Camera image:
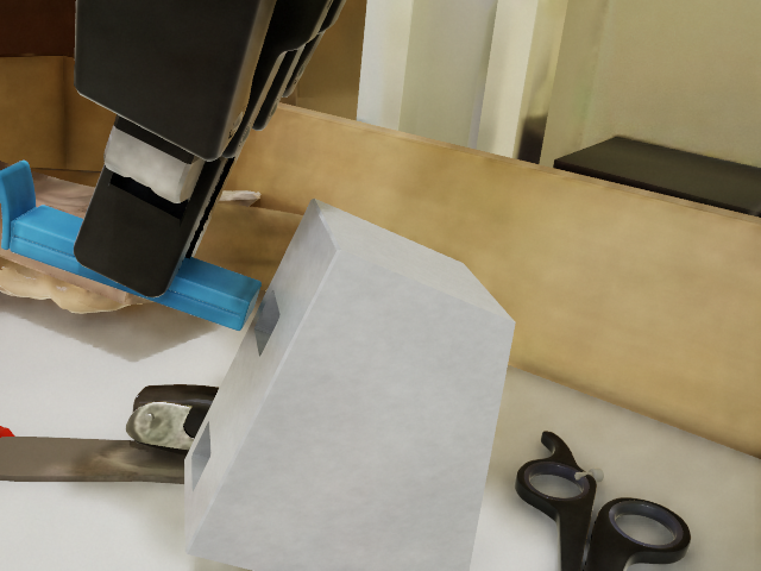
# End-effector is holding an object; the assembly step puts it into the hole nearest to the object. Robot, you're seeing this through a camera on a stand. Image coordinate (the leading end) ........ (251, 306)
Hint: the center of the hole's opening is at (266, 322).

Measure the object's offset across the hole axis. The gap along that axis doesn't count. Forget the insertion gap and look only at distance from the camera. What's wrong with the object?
Too far from the camera.
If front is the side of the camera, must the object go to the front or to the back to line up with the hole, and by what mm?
To the front, 7 mm.
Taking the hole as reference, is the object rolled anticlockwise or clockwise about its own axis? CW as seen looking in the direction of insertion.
Clockwise
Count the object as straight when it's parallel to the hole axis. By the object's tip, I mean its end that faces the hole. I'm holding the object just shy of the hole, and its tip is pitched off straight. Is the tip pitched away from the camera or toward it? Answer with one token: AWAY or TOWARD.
TOWARD
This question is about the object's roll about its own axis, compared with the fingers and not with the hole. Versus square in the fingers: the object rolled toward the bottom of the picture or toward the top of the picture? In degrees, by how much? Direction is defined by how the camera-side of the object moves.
Up, 1°
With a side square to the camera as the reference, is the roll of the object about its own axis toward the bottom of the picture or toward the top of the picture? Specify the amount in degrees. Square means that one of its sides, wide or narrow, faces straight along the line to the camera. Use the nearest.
Down, 27°
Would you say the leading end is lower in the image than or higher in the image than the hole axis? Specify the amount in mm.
Higher, 2 mm
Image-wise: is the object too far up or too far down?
Too far up
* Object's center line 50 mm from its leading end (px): (45, 231)
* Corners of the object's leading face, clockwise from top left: (263, 280), (253, 310), (240, 333), (249, 302)
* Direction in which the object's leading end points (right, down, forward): [0.94, 0.34, 0.05]
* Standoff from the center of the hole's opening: 3 mm
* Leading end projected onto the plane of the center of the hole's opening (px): (263, 310)
